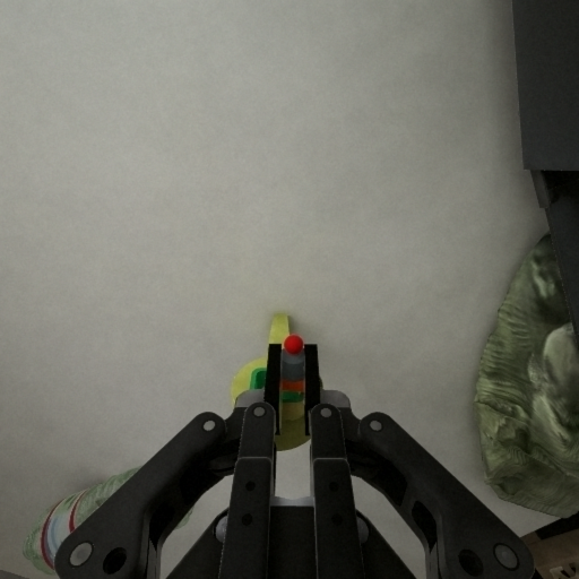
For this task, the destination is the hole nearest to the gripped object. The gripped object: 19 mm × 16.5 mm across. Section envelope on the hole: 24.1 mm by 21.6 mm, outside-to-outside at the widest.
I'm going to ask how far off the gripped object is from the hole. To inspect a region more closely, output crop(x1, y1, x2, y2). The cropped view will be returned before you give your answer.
crop(220, 280, 370, 430)
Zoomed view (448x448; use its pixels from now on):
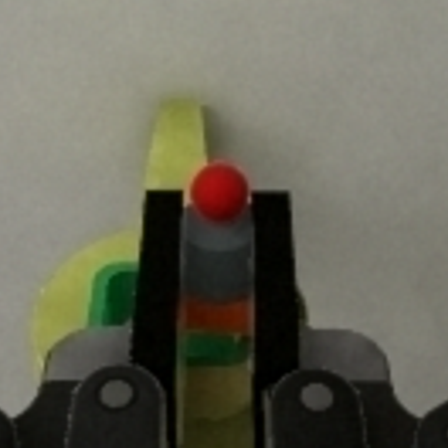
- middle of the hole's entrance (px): (170, 311)
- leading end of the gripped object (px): (220, 304)
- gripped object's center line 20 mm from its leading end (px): (219, 219)
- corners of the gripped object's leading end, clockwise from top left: (176, 269), (274, 276), (268, 342), (163, 334)
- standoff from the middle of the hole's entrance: 2.2 mm
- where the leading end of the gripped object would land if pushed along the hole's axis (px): (220, 314)

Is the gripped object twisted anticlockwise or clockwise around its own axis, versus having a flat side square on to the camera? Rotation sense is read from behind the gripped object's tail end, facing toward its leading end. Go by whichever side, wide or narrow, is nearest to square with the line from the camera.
clockwise

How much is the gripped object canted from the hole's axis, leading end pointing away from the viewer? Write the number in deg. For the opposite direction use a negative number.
4

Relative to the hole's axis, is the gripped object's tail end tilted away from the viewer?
no

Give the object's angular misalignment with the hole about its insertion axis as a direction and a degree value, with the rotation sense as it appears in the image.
clockwise 7 deg

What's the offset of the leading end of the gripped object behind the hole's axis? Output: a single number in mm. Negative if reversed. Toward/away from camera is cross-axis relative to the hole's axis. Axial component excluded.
-0.7

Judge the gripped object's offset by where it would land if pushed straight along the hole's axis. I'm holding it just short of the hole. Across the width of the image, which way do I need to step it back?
To the left.

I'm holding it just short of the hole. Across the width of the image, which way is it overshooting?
To the right.
